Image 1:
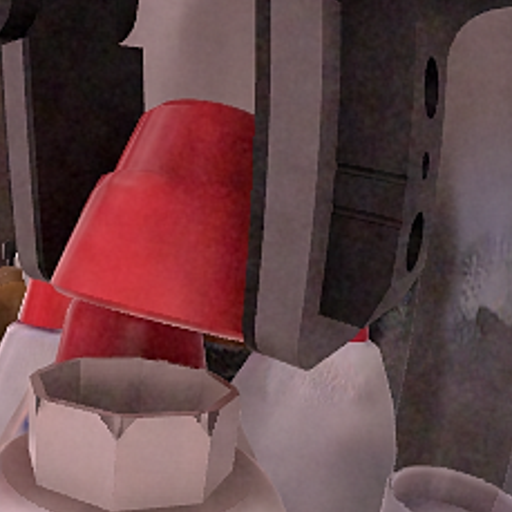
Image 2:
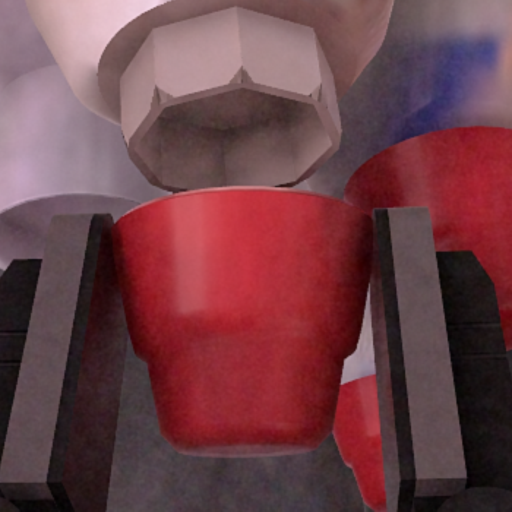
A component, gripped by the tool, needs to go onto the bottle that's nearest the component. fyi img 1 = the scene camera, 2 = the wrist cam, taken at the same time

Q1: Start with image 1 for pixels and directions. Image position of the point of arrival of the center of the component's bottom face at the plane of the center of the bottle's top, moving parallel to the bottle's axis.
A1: (169, 372)

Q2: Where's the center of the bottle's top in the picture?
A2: (132, 381)

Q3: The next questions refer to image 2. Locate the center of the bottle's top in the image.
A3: (235, 146)

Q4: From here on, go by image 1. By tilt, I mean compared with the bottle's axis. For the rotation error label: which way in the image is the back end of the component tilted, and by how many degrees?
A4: Right, 10°

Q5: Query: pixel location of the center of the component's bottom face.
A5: (173, 315)

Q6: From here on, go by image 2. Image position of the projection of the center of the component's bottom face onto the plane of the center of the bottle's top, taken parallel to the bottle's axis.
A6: (239, 176)

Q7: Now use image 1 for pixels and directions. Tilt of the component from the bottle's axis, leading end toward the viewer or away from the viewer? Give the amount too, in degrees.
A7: 5° toward

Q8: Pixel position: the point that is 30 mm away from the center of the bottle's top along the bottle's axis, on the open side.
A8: (144, 148)

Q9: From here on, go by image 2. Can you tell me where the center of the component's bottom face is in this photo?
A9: (244, 229)

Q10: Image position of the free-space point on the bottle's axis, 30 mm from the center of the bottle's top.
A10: (255, 366)

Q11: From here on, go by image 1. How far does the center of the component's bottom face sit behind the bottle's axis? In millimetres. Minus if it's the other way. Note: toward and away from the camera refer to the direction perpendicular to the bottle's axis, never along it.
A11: 5.8

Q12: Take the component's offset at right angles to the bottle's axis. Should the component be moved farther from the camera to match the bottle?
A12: No

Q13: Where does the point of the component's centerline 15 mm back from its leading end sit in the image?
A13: (199, 210)

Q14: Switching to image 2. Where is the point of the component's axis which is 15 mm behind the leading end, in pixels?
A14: (245, 342)
